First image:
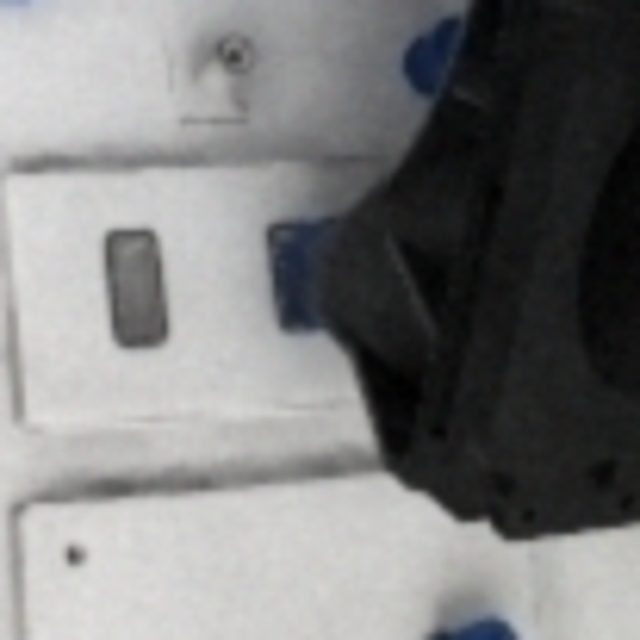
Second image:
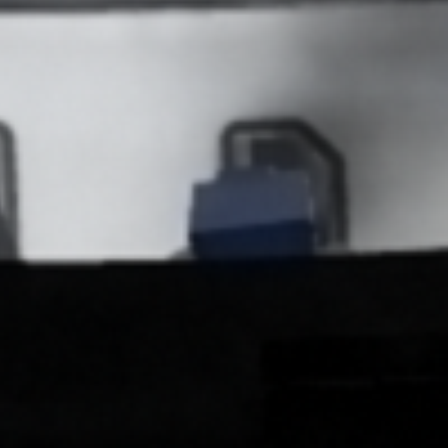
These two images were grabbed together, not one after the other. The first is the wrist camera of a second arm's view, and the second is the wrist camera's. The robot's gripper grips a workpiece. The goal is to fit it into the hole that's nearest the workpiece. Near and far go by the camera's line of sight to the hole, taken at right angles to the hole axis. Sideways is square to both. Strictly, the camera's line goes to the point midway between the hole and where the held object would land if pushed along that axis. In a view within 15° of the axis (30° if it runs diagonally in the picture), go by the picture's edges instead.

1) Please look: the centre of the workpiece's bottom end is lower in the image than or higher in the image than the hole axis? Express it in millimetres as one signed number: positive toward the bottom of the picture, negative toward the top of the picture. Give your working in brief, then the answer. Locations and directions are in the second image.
Leading end at (261, 232), hole at (281, 216)
Gap along the axis ≈ 2.5 mm
Pushed straight in, it lands at (263, 228)
Its miss has a component of 12.9 px toward the bottom of the picture
Scale that way ≈ 8.33 px/mm
Offset = 12.9 / 8.33 = 1.5 mm
So: 1.5
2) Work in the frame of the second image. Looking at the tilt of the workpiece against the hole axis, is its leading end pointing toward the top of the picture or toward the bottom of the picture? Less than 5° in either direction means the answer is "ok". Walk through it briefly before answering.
Leading end at (261, 232)
10 mm back along its center line: (262, 264)
If it were straight, that would be at (252, 249)
The difference has a component of 14.7 px toward the bottom of the picture
At about 8.86 px/mm, that's 14.7 / 8.86 = 1.7 mm
Its tail end leans asin(1.7 / 10) = 10° that way, so its leading end points toward the top of the picture
So: Up
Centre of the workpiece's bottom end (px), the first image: (299, 281)
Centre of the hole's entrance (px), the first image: (302, 277)
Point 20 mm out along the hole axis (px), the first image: (345, 248)
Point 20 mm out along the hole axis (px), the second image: (266, 249)
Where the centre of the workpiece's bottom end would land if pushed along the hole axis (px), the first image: (294, 284)
